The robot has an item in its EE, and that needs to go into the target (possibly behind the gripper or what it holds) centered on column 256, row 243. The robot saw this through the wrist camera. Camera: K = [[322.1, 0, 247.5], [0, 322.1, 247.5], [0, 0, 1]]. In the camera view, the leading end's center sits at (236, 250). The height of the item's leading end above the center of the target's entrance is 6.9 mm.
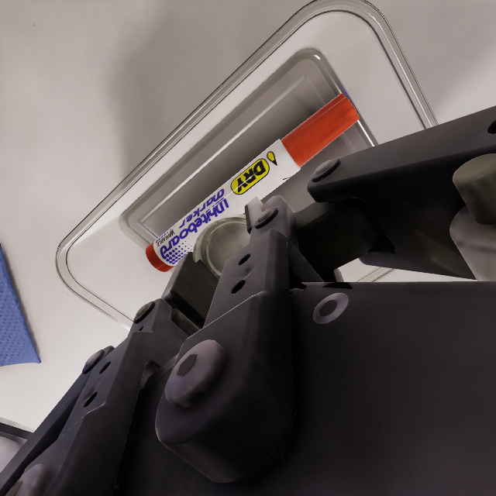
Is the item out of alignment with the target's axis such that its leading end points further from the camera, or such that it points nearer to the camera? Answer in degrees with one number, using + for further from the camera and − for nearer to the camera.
16
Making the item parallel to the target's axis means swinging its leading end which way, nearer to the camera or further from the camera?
nearer
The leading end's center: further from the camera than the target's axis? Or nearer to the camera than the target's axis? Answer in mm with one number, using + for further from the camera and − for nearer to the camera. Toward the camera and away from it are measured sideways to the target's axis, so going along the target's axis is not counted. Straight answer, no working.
-1
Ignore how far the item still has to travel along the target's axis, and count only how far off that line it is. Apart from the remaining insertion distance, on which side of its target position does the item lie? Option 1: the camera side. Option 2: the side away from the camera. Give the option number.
1
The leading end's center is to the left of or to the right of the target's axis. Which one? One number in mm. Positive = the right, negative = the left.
-9
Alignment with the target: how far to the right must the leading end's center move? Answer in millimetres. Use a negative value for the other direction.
9
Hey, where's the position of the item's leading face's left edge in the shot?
(198, 252)
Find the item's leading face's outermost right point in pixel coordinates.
(274, 248)
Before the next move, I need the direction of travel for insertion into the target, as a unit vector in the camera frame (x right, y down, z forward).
[-0.04, -0.52, 0.85]
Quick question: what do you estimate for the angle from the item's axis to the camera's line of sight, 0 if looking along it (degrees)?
17°
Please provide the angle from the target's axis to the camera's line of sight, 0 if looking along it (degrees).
31°
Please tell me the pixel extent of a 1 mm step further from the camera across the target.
1.9
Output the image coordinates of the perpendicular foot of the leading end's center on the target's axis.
(257, 251)
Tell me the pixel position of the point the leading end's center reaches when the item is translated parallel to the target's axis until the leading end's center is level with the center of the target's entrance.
(236, 242)
